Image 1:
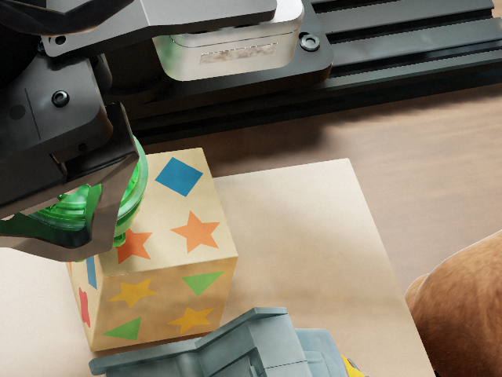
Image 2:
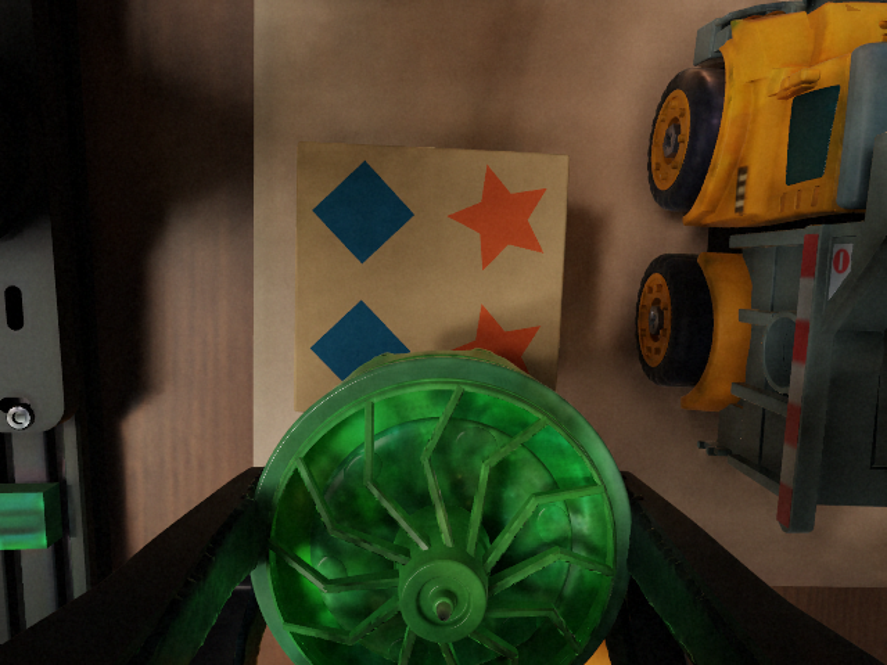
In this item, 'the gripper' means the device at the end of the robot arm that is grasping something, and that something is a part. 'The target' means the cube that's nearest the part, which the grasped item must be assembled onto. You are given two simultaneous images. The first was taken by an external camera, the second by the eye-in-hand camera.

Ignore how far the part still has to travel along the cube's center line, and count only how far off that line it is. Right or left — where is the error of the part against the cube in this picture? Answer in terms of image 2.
Right
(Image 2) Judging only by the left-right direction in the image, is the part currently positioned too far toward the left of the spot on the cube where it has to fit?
No
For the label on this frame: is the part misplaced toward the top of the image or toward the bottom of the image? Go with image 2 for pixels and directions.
Bottom
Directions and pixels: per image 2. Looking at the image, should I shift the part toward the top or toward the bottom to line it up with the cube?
Shift it toward the top of the image.
